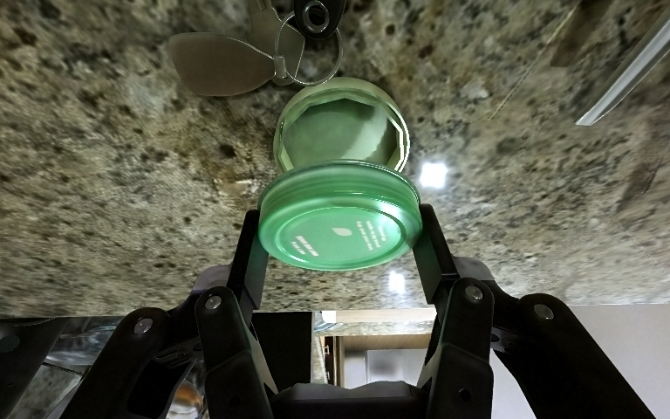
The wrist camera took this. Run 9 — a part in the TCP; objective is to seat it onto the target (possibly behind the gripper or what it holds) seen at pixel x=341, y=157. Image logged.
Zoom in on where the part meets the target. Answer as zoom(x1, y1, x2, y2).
zoom(220, 40, 490, 310)
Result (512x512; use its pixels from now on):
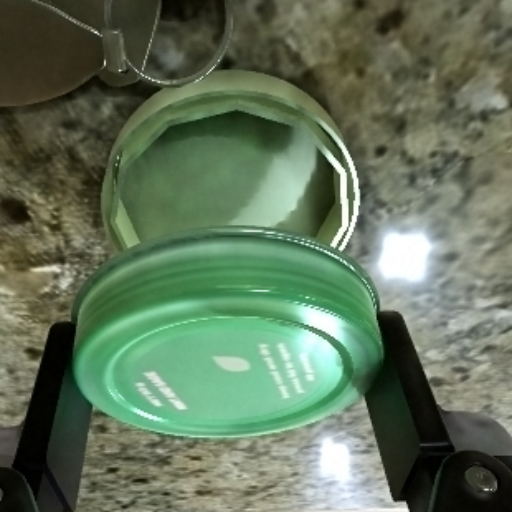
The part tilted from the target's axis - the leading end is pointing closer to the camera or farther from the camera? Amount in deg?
9° closer
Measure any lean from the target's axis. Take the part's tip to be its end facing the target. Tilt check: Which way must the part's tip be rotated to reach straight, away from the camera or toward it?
The tip must be rotated 9° away from the camera.
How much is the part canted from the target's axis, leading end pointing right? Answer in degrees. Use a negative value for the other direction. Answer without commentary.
0
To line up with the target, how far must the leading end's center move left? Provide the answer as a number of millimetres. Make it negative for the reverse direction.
-3
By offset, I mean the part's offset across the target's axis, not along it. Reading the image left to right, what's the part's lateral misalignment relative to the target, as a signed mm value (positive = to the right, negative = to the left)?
-3 mm
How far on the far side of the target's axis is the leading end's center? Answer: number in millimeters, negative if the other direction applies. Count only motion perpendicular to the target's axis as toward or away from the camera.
11
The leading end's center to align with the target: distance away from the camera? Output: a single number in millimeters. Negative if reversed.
-11
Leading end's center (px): [225, 330]
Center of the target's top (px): [230, 223]
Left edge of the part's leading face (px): [78, 338]
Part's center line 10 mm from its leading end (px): [227, 367]
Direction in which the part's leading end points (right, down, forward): [-0.03, -0.83, 0.56]
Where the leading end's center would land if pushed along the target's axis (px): [222, 257]
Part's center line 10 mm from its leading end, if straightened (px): [227, 363]
